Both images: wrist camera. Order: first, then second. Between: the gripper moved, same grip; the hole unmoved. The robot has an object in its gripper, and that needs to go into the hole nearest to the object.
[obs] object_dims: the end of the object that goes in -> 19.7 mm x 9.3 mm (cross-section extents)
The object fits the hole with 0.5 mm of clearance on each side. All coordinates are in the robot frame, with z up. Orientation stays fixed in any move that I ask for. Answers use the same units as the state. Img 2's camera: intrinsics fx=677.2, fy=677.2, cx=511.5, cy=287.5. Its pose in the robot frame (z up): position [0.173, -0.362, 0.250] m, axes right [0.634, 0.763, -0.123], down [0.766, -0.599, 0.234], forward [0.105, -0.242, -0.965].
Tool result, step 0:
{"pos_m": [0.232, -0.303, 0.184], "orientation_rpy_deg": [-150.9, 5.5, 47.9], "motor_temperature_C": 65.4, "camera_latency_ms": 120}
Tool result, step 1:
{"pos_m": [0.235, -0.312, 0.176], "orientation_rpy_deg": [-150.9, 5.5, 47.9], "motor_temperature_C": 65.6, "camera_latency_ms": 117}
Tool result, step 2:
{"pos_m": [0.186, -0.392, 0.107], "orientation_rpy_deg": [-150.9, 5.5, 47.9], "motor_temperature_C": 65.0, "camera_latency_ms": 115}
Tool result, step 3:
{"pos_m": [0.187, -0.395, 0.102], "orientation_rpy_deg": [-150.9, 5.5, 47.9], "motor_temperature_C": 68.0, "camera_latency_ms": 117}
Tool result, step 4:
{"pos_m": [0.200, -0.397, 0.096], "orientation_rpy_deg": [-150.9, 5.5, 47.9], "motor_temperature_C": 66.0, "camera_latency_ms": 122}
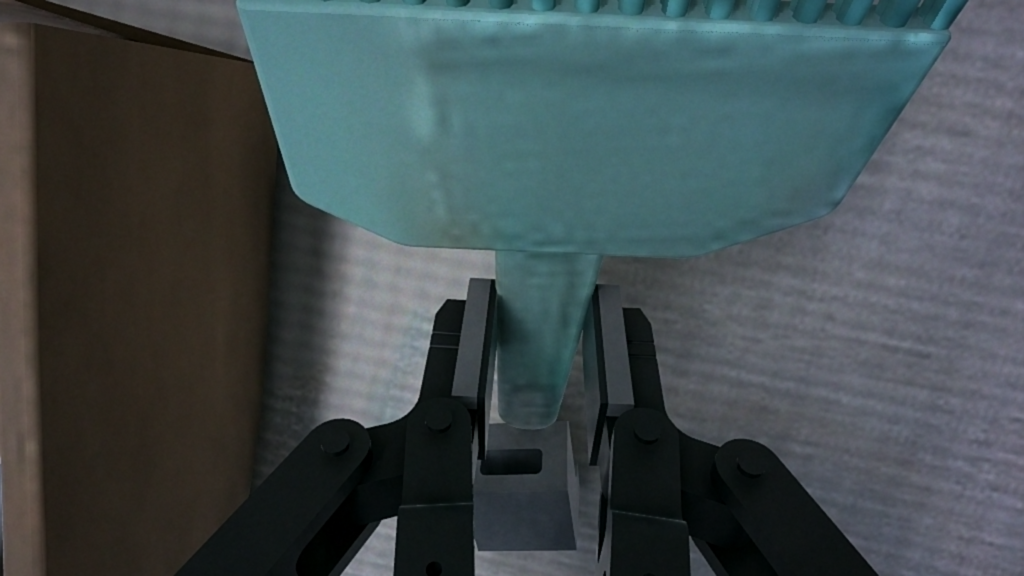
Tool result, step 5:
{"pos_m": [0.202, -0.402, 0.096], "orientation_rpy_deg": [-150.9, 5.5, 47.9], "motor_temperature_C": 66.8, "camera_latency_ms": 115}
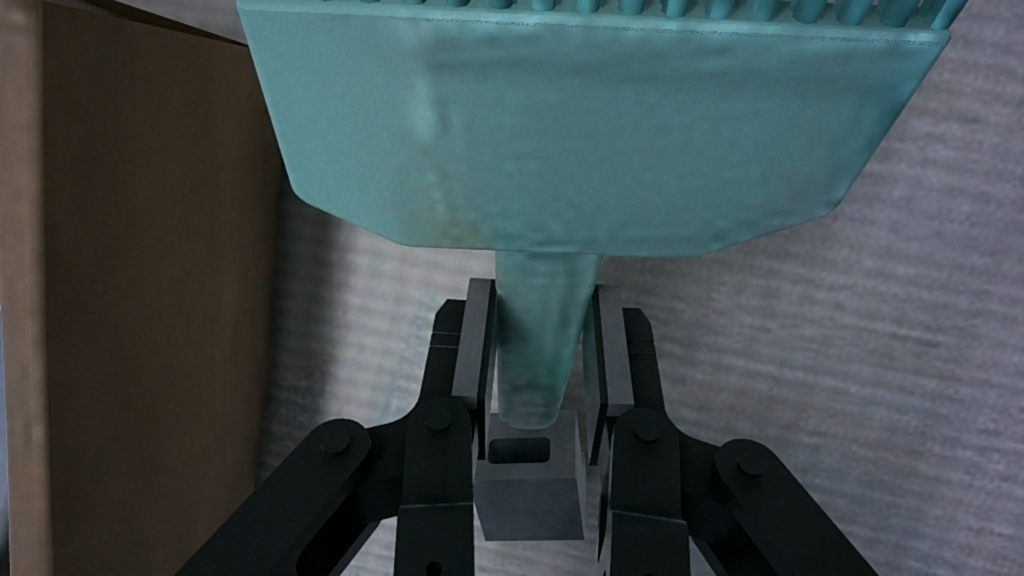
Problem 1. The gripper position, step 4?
[0.200, -0.397, 0.096]
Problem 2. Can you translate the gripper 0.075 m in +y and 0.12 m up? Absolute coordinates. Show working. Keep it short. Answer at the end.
Now at [0.202, -0.402, 0.096]
Move by [0.000, 0.075, 0.120]
x: 0.202 + 0.000 = 0.202
y: -0.402 + 0.075 = -0.327
z: 0.096 + 0.120 = 0.216
Answer: [0.202, -0.327, 0.216]
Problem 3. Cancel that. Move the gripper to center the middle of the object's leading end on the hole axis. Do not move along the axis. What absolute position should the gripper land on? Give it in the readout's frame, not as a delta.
[0.198, -0.406, 0.093]
